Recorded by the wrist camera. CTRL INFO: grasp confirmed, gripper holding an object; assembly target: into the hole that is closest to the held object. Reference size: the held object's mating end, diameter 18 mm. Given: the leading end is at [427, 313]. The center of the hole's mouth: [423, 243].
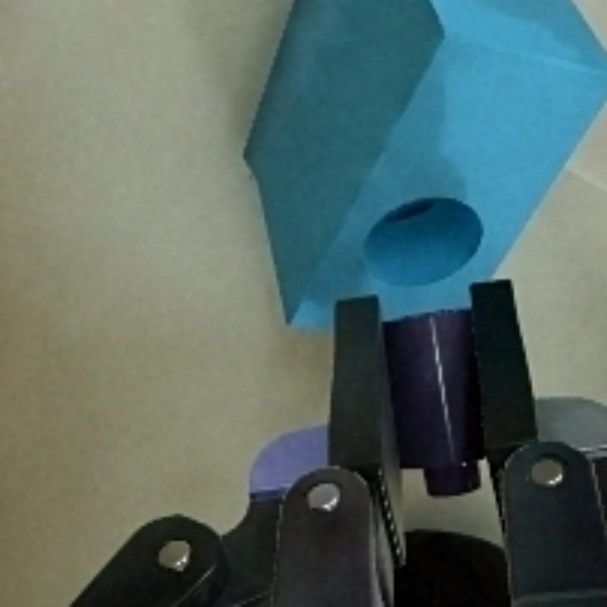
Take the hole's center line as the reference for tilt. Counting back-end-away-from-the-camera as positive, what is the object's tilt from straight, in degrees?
40 degrees

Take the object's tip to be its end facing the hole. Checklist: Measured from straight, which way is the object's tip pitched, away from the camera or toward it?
The tip is pitched 40° toward the camera.

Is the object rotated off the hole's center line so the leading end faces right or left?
Right

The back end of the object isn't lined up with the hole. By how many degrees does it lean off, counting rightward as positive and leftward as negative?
-10°
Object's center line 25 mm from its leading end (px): [451, 470]
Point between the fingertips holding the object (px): [434, 339]
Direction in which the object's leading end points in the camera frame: [-0.15, -0.97, 0.19]
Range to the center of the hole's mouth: 19.3 cm
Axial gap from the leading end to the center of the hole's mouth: 13.2 mm
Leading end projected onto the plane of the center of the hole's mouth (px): [407, 256]
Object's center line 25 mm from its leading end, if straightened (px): [470, 442]
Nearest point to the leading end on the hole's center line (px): [443, 300]
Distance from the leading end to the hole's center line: 3.7 mm
